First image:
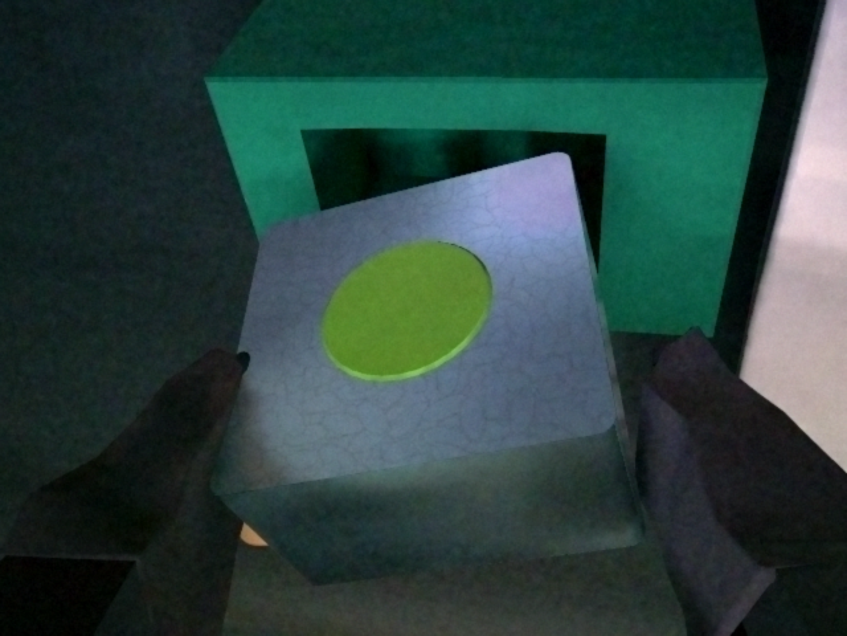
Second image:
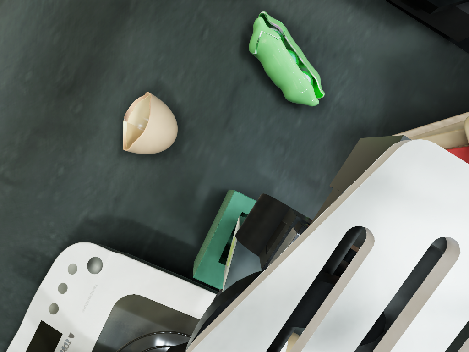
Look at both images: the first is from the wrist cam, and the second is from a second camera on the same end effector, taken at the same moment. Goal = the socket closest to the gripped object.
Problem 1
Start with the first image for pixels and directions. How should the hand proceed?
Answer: Swing the gripped object's tail end 11° left, pivoting on its leading end. Roll it 11° clockwise, as seen from its tail end. Move the gripped object 0.5 mm right. Then guide it straight in.
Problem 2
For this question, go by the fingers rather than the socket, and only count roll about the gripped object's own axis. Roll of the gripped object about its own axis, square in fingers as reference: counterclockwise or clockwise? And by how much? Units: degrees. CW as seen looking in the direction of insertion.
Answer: counterclockwise, 16°
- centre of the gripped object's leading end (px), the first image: [436, 251]
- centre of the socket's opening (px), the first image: [454, 204]
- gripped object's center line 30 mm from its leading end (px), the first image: [436, 456]
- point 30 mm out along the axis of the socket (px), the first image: [405, 373]
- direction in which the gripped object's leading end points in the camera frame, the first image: [0.01, -0.75, 0.66]
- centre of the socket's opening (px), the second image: [244, 243]
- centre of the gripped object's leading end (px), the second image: [247, 245]
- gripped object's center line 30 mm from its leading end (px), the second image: [248, 263]
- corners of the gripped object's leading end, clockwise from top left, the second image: [239, 215], [269, 223], [254, 275], [224, 267]
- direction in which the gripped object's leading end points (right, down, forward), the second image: [0.01, -0.11, 0.99]
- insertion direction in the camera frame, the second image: [-0.13, 0.04, 0.99]
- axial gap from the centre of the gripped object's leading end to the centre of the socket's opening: 9.7 mm
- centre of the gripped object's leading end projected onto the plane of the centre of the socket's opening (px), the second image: [244, 242]
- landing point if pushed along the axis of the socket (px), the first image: [450, 204]
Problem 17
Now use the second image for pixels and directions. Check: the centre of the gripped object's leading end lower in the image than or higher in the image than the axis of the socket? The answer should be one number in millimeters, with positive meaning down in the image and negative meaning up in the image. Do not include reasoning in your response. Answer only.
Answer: -0.5
